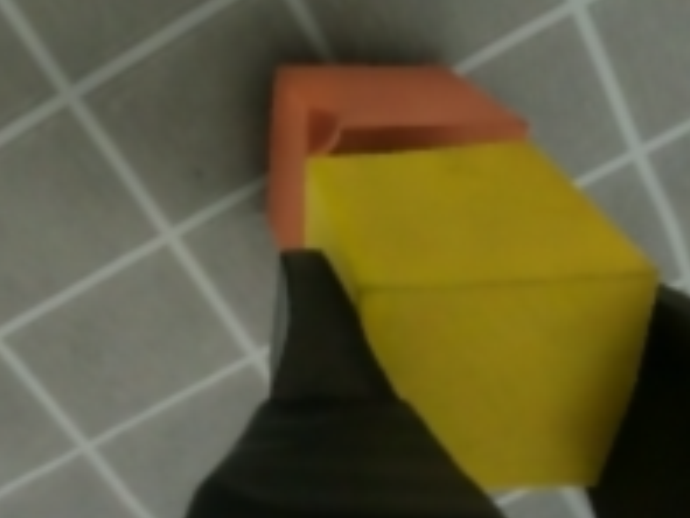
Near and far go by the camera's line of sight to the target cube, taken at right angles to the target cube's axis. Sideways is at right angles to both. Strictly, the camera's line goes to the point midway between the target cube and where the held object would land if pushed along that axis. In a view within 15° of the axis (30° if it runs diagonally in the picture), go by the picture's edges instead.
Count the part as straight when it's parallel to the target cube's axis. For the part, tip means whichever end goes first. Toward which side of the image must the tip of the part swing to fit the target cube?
Left
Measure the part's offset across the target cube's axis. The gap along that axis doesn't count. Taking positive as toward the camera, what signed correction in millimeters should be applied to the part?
-2.3 mm
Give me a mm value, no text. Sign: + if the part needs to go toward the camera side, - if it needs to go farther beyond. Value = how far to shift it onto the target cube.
-2.3
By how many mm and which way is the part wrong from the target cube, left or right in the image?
2.9 mm left
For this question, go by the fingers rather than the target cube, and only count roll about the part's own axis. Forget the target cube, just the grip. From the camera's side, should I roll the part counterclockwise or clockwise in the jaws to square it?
clockwise
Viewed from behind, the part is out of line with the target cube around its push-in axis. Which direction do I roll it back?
Clockwise
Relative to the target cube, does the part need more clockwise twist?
Yes.
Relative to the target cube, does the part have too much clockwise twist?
No.
